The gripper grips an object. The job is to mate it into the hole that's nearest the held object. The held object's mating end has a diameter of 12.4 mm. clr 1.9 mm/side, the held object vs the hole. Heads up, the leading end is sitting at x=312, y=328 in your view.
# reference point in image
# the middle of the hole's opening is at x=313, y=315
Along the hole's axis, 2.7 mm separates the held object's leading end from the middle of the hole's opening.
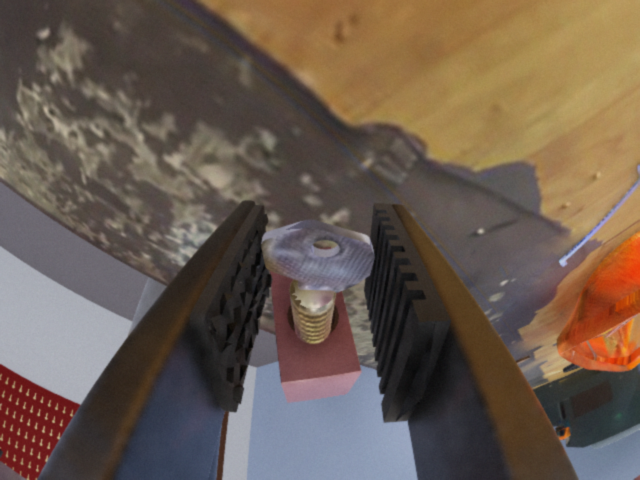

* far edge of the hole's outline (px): x=314, y=295
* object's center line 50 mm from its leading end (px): x=313, y=236
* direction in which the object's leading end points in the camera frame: [-0.02, 0.61, 0.79]
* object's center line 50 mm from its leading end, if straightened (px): x=318, y=226
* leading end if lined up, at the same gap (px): x=313, y=311
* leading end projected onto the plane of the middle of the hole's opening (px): x=312, y=331
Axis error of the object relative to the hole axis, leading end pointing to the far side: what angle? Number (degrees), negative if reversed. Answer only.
3
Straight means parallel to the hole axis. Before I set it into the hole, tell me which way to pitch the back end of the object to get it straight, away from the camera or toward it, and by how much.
Away from the camera by 3°
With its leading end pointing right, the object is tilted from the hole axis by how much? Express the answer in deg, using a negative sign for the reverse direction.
1
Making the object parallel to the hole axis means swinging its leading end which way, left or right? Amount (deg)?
left, 1 deg
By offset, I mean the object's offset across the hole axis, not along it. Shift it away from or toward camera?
Away
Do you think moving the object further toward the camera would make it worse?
Yes
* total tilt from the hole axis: 4 deg
